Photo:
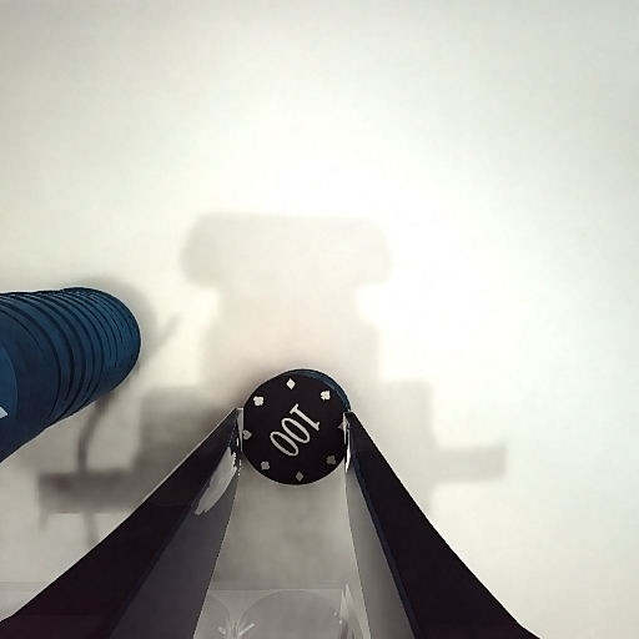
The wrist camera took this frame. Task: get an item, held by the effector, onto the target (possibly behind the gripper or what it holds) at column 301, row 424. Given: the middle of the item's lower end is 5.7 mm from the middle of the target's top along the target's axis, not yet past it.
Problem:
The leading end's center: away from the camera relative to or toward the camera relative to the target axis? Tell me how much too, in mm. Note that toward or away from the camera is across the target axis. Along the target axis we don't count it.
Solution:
1 mm toward

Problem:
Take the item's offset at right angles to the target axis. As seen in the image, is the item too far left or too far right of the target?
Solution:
Too far left

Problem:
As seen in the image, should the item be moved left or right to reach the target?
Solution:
Right

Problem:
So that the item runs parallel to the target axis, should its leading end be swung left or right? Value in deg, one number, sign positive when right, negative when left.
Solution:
-8

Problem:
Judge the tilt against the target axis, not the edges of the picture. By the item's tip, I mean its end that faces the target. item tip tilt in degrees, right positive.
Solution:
8

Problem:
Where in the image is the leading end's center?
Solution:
[295, 427]

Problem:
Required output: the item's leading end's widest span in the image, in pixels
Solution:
110

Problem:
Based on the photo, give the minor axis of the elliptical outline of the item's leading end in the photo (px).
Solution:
107

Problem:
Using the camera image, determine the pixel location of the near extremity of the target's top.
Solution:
[292, 372]

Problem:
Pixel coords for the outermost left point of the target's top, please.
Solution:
[248, 435]

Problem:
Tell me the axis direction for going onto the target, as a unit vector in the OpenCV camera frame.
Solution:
[-0.13, 0.01, 0.99]

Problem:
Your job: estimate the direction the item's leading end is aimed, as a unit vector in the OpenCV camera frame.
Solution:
[0.00, -0.06, 1.00]

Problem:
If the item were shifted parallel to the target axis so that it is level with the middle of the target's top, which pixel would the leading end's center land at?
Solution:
[295, 421]

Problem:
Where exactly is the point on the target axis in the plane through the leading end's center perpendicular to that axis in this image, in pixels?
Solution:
[302, 429]

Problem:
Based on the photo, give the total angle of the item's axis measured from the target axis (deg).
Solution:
8

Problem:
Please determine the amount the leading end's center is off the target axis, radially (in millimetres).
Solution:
3
